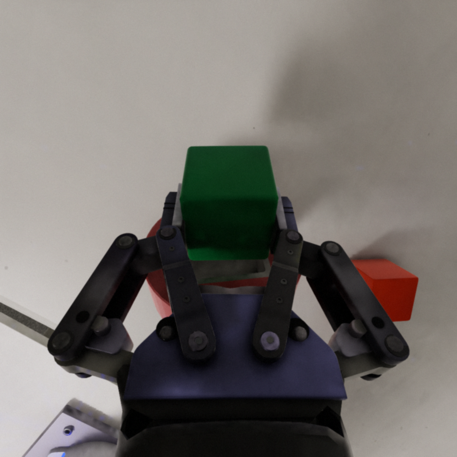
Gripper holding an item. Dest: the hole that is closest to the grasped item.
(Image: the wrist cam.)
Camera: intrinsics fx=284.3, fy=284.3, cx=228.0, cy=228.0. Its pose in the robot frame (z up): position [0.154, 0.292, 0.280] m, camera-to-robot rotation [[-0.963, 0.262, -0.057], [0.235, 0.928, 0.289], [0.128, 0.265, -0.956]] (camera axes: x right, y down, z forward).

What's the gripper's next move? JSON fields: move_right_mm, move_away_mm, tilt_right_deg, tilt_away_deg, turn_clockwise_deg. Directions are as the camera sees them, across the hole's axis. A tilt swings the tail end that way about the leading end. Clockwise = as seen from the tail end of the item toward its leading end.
{"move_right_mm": -3.2, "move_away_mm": -1.3, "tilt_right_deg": 1, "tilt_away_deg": 1, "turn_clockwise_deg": -7}
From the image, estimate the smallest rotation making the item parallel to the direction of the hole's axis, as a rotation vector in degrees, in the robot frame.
[0, -1, -1]
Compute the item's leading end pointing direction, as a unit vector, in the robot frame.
[0.14, 0.85, -0.51]
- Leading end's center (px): [228, 231]
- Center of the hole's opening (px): [223, 245]
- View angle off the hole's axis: 40.9°
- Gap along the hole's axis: 13.1 mm
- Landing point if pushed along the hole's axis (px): [227, 244]
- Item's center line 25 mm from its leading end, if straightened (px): [228, 203]
